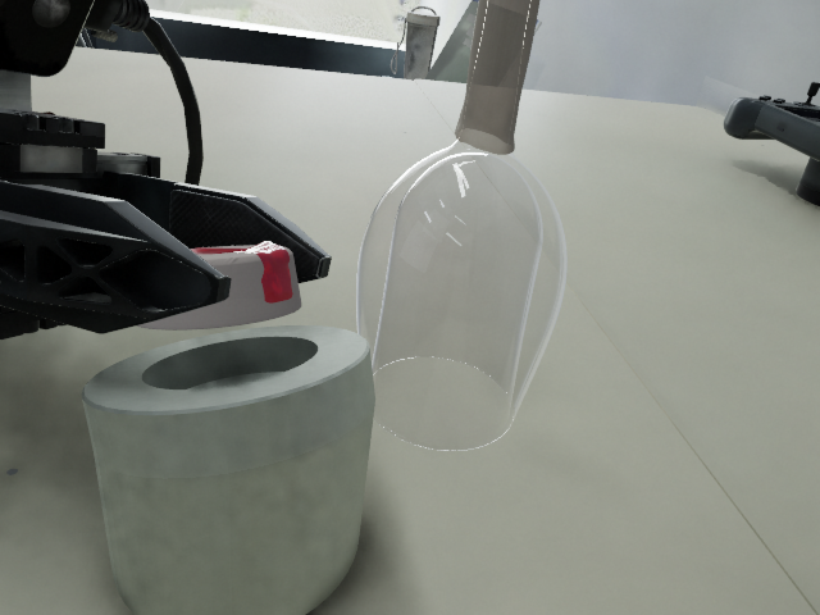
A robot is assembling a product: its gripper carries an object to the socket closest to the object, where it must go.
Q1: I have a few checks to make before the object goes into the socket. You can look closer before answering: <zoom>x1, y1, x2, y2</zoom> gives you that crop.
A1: <zoom>80, 80, 450, 450</zoom>
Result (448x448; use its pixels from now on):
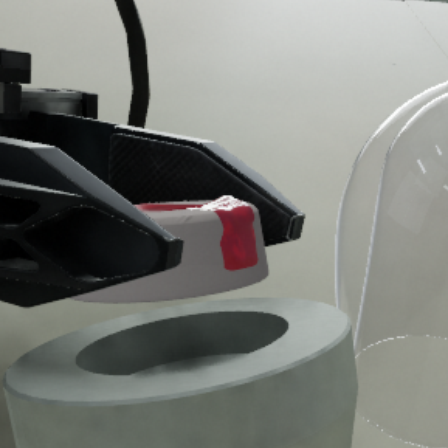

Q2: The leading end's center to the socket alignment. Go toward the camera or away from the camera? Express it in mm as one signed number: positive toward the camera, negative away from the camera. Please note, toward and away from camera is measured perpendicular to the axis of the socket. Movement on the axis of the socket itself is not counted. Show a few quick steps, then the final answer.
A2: Leading end at (168, 281), socket at (185, 339)
Gap along the axis ≈ 10.8 mm
Pushed straight in, it lands at (176, 333)
Its miss has a component of 7.4 px away from the camera
Scale that way ≈ 1.24 px/mm
Offset = 7.4 / 1.24 = 6.0 mm
Answer: 6.0

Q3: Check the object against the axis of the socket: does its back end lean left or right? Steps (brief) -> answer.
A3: Leading end at (168, 281)
10 mm back along its center line: (163, 232)
If it were straight, that would be at (160, 233)
The difference has a component of 3.1 px right
At about 5.22 px/mm, that's 3.1 / 5.22 = 0.6 mm
Its back end leans asin(0.6 / 10) = 3° that way, so its leading end points left
Answer: Right

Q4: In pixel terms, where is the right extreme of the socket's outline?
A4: (287, 321)

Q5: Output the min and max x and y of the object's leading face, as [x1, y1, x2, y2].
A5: [62, 264, 268, 303]

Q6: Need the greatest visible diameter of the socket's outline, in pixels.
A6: 216 px

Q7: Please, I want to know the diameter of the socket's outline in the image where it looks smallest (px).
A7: 54 px

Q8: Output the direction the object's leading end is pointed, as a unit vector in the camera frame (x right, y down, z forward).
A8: [0.04, 0.98, 0.18]

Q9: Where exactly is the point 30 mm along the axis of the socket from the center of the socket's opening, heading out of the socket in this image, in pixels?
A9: (160, 188)

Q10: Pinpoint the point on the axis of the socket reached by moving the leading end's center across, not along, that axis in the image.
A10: (176, 286)
